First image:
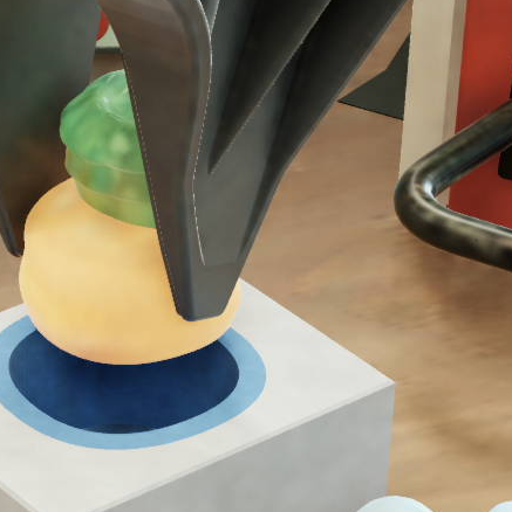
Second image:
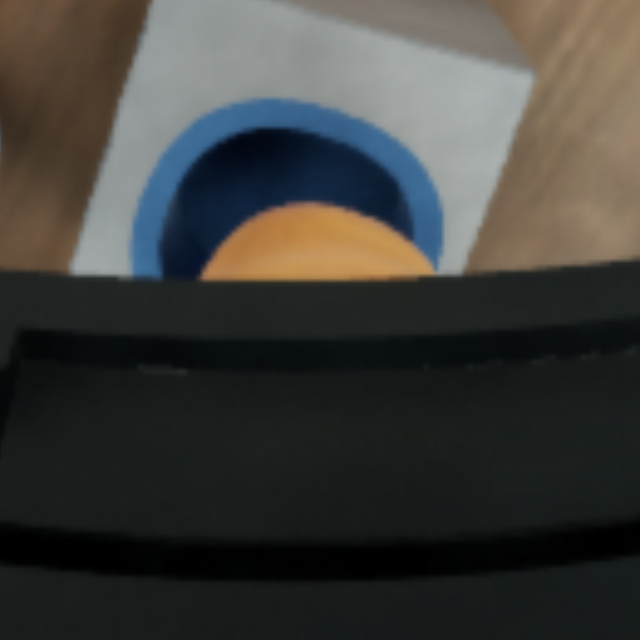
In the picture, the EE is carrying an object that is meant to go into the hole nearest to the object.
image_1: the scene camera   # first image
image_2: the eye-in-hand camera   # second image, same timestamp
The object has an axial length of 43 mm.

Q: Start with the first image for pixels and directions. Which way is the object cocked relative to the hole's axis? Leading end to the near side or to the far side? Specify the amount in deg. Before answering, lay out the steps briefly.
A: If it were straight, the object would be seen about 57° from end-on
It's seen about 58° from end-on
Its tail end leans 58 - 57 = 1° to the far side, so its leading end points to the near side
Final answer: near side, 1°
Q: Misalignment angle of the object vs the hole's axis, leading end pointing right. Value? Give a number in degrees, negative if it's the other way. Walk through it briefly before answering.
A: Leading end at (127, 311)
30 mm back along its center line: (136, 163)
If it were straight, that would be at (131, 164)
The difference has a component of 4.1 px right
At about 5.82 px/mm, that's 4.1 / 5.82 = 0.7 mm
Its tail end leans asin(0.7 / 30) = 1° that way, so its leading end points left
Final answer: -1
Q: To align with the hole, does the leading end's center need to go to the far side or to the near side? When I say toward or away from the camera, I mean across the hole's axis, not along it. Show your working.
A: The first image: leading end at (127, 311), hole at (123, 368)
The second image: leading end at (316, 307), hole at (285, 246)
Let g be the gap along the axis, d the offset away from the first image's camera, and s the offset to the right in the first image
s ≈ 0.5 mm
In the first image it looks 10.1 mm out along the axis: 0.83 g + 0.55 d = 10.1
In the second image it looks 5.2 mm across the axis (right is positive): 0.6 d - 0.8 s = 5.2
Solving: g = 6.0 mm, d = 9.3 mm
Final answer: near side
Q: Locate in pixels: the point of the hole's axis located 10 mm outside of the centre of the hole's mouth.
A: (124, 320)
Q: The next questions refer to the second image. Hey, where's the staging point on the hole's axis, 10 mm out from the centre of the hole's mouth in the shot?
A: (284, 273)
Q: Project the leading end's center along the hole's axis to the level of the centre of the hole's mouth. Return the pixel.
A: (316, 290)
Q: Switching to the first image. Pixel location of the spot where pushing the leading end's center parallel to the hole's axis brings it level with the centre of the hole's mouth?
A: (126, 339)
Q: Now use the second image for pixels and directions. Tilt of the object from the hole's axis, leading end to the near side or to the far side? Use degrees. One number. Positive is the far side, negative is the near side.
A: -1
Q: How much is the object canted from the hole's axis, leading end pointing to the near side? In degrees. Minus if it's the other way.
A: 1
